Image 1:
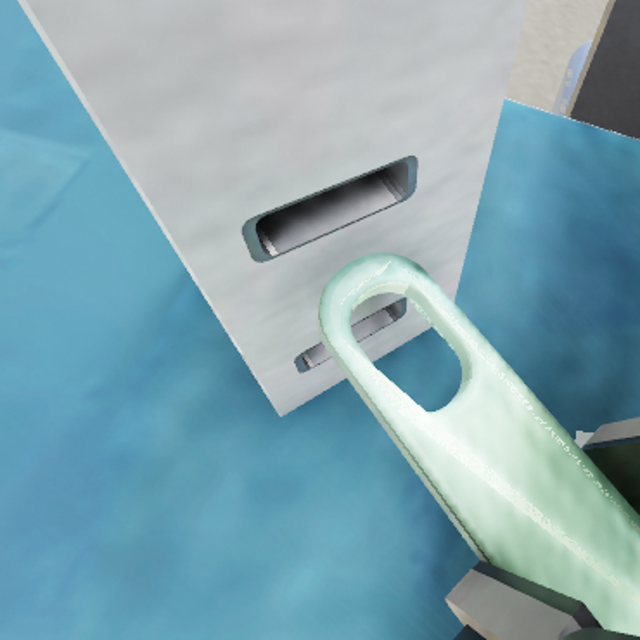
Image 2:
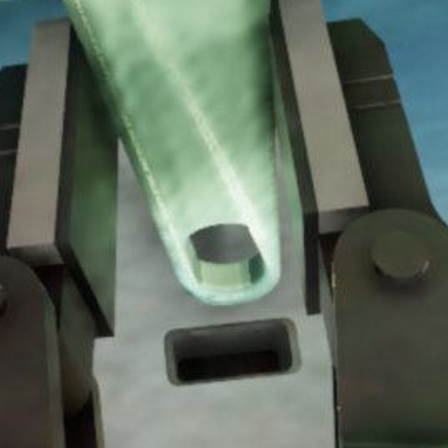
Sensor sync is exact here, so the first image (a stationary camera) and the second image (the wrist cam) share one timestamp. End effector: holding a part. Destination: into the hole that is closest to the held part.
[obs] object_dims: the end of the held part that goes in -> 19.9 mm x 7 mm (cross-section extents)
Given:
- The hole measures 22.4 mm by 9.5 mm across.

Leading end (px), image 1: (348, 266)
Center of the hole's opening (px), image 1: (339, 207)
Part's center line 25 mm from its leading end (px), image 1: (444, 393)
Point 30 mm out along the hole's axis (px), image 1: (461, 373)
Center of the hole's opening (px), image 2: (232, 351)
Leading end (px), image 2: (231, 291)
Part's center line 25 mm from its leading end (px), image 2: (219, 216)
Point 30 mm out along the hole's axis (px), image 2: (236, 307)
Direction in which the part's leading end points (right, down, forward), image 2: [0.13, 0.60, 0.79]
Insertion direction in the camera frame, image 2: [0.02, 0.42, 0.91]
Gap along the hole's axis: 3.5 mm
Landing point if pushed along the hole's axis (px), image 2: (231, 296)
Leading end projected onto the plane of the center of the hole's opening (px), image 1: (336, 250)
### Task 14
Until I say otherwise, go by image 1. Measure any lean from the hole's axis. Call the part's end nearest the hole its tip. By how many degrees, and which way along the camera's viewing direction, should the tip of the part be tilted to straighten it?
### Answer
14.1° away from the camera
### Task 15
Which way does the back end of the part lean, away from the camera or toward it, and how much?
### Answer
Away from the camera, 14.1 degrees.
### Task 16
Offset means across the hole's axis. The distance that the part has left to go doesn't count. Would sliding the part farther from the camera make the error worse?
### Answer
Yes
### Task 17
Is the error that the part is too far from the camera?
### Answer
Yes
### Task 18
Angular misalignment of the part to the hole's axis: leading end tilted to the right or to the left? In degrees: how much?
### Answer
1.1 deg left
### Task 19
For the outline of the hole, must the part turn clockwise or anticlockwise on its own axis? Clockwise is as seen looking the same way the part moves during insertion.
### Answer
Anticlockwise
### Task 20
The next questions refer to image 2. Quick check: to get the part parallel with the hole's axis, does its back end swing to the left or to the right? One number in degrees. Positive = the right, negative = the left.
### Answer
7.3
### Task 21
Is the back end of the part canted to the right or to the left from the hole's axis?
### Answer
Left
